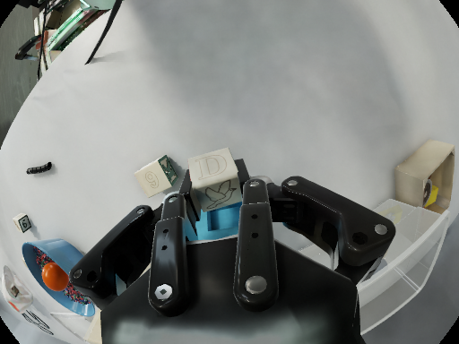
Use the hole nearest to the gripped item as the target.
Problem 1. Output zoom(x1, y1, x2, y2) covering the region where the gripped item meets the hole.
zoom(160, 150, 290, 280)
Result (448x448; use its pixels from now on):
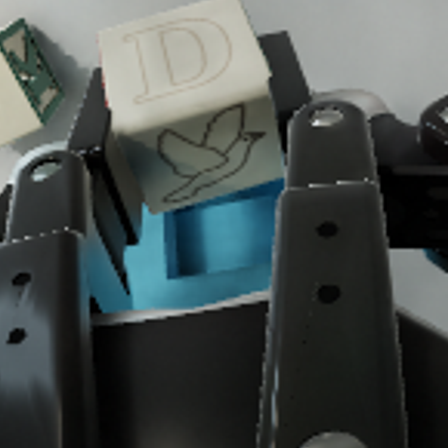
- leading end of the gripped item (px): (206, 146)
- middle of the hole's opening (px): (226, 217)
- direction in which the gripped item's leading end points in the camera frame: [0.14, 0.68, 0.72]
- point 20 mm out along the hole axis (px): (209, 164)
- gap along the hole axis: 22.4 mm
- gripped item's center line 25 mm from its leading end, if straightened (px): (181, 62)
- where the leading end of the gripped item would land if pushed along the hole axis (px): (225, 206)

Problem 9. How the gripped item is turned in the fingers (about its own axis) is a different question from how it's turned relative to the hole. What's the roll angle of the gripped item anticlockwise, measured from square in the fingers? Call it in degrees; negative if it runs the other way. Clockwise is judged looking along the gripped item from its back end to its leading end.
8

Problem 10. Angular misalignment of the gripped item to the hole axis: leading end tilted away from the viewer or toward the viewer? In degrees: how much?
away, 6°

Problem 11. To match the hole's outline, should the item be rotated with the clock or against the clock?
with

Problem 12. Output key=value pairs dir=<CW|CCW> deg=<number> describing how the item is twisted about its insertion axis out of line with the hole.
dir=CCW deg=7

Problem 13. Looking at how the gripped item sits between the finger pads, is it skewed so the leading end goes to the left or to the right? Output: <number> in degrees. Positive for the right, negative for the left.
-1

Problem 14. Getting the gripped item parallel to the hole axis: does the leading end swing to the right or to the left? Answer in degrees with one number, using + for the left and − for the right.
0

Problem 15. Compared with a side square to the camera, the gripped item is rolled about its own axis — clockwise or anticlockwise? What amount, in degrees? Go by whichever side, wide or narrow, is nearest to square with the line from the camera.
clockwise, 1°

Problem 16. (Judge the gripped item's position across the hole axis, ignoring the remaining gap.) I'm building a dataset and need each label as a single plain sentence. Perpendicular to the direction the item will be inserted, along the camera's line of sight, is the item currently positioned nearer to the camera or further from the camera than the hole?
It is positioned further from the camera.

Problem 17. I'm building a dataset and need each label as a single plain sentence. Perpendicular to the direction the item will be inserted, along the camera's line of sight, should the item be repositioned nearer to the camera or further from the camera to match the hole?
It should be repositioned nearer to the camera.
